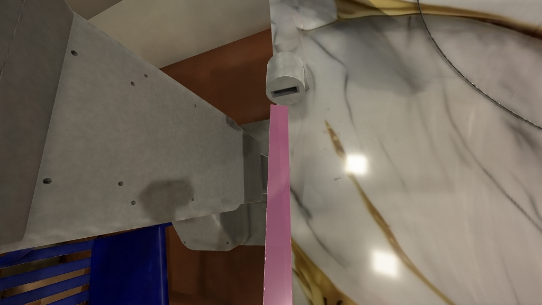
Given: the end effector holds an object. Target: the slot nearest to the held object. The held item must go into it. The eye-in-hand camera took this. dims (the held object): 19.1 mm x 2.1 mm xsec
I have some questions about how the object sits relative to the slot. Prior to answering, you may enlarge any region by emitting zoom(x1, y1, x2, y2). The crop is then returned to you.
zoom(230, 60, 330, 160)
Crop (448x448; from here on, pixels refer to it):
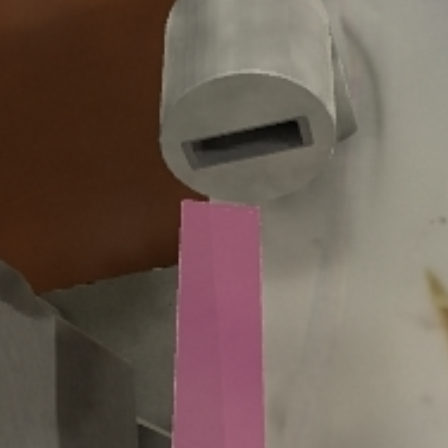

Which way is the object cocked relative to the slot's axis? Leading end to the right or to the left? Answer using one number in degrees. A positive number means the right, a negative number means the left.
-1

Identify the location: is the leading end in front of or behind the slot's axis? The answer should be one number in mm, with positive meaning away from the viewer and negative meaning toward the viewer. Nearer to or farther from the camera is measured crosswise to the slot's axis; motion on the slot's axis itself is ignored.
+15

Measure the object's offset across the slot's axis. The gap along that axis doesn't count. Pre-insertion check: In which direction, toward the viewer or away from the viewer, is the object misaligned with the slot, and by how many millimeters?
Away from the viewer, 15 mm

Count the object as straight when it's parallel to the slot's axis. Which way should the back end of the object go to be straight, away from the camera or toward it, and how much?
Away from the camera, 4 degrees.

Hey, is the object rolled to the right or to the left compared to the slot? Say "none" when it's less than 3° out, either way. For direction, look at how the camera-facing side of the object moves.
Right

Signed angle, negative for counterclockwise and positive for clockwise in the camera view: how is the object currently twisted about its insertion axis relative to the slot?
26°
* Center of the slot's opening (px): (246, 143)
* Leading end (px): (220, 205)
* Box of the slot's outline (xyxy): [189, 119, 304, 166]
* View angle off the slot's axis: 45°
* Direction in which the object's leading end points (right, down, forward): [0.03, -0.86, 0.50]
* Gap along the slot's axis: 5 mm
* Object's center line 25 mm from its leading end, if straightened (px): (219, 288)
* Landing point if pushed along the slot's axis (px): (221, 188)
